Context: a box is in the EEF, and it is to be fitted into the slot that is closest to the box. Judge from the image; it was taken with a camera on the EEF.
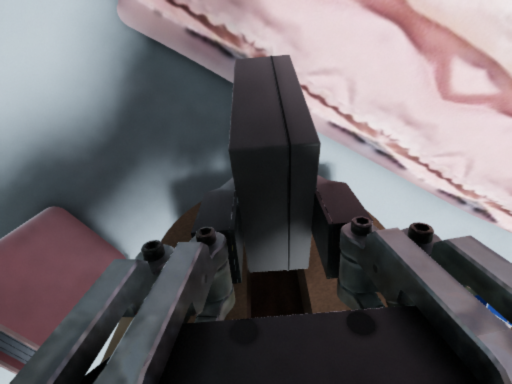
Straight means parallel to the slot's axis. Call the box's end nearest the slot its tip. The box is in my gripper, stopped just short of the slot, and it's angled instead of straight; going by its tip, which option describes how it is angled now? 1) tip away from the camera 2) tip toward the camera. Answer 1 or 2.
1

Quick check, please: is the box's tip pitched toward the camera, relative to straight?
No

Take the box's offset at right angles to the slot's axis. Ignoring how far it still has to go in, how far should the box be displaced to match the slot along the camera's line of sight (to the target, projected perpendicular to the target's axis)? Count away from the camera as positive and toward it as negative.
-22.2 mm

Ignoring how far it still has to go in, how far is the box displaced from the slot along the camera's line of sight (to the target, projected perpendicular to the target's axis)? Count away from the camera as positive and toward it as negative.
+22.2 mm
